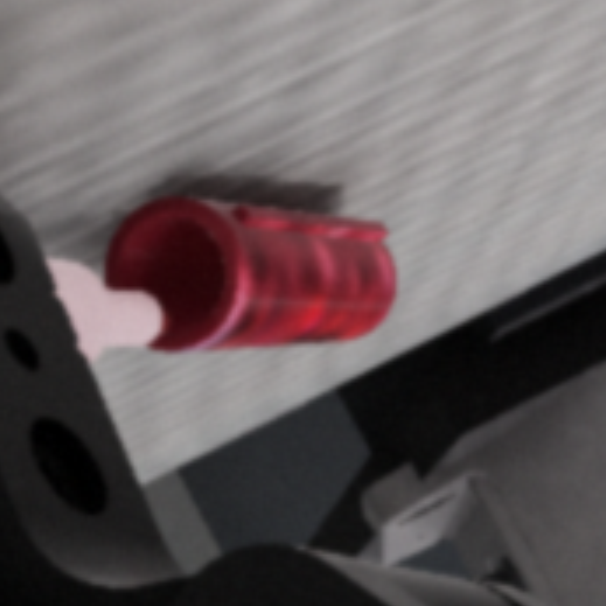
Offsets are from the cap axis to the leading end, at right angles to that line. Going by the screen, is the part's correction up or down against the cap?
The correction is up on the screen.

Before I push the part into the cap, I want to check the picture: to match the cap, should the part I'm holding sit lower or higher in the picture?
higher
